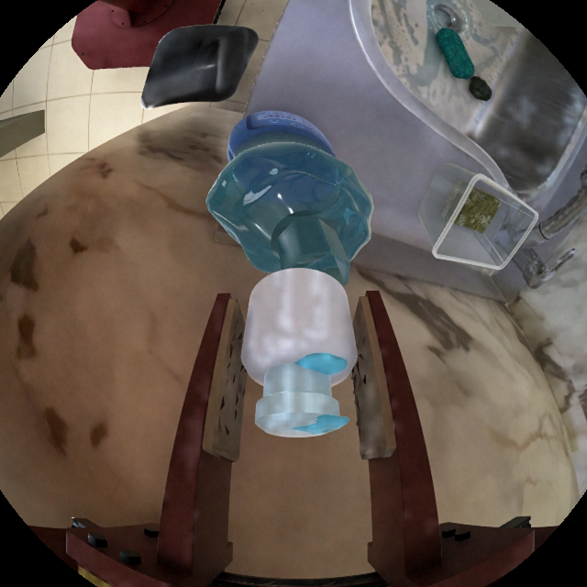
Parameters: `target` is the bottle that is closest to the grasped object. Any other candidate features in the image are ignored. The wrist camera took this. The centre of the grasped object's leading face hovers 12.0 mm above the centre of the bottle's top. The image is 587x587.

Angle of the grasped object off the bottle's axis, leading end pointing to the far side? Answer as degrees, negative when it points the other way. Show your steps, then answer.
Leading end at [298, 306]
30 mm back along its center line: [299, 397]
If it were straight, that would be at [315, 399]
The difference has a component of 3.6 px to the near side
At about 1.14 px/mm, that's 3.6 / 1.14 = 3.2 mm
Its tail end leans asin(3.2 / 30) = 6° that way, so its leading end points to the far side
Final answer: 6
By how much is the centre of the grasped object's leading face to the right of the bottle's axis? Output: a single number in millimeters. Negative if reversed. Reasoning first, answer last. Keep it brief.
Leading end at [298, 306], bottle at [316, 278]
Gap along the axis ≈ 12.0 mm
Pushed straight on, it lands at [293, 279]
Its miss has a component of 22.7 px left
Scale that way ≈ 2.86 px/mm
Offset = 22.7 / 2.86 = 7.9 mm
Final answer: -7.9
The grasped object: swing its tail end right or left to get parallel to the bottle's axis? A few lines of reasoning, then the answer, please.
Leading end at [298, 306]
30 mm back along its center line: [299, 397]
If it were straight, that would be at [315, 399]
The difference has a component of 14.3 px left
At about 4.06 px/mm, that's 14.3 / 4.06 = 3.5 mm
Its tail end leans asin(3.5 / 30) = 7° that way, so its leading end points right
Final answer: Right
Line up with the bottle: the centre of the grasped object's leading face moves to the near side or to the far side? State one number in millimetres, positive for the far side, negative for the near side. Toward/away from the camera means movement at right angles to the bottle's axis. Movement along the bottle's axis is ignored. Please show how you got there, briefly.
Leading end at [298, 306], bottle at [316, 278]
Gap along the axis ≈ 12.0 mm
Pushed straight on, it lands at [293, 279]
Its miss has a component of 4.1 px to the near side
Scale that way ≈ 1.97 px/mm
Offset = 4.1 / 1.97 = 2.1 mm
Final answer: 2.1
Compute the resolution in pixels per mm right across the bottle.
2.8
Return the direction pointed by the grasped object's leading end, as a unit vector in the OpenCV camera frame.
[0.00, -0.70, 0.72]
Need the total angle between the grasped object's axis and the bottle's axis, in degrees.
9°
